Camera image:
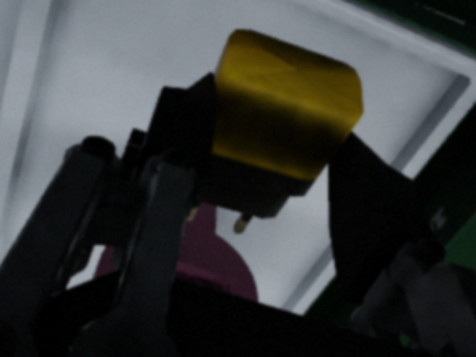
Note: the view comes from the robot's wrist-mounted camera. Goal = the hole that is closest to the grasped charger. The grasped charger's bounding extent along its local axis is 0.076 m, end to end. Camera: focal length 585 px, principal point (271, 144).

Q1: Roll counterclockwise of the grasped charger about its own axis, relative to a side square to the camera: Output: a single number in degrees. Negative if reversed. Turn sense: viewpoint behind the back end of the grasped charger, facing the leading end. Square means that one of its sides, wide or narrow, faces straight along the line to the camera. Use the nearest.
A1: 17
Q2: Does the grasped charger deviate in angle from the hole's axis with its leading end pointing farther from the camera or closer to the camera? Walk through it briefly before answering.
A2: Leading end at (211, 225)
50 mm back along its center line: (263, 133)
If it were straight, that would be at (268, 117)
The difference has a component of 14.4 px closer to the camera
At about 1.9 px/mm, that's 14.4 / 1.9 = 7.6 mm
Its back end leans asin(7.6 / 50) = 9° that way, so its leading end points farther from the camera
So: Farther
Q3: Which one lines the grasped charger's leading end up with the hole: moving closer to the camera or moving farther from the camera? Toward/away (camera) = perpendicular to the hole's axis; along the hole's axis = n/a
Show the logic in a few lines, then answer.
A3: Leading end at (211, 225), hole at (181, 282)
Gap along the axis ≈ 30.5 mm
Pushed straight in, it lands at (184, 276)
Its miss has a component of 6.3 px farther from the camera
Scale that way ≈ 2.14 px/mm
Offset = 6.3 / 2.14 = 2.9 mm
So: Closer
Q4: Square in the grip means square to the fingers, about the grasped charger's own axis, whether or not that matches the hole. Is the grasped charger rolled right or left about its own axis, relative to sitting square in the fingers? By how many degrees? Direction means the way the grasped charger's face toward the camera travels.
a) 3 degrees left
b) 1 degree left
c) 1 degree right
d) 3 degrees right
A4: d
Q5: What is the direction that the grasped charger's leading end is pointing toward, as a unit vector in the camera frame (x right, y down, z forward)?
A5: [-0.36, 0.62, 0.69]
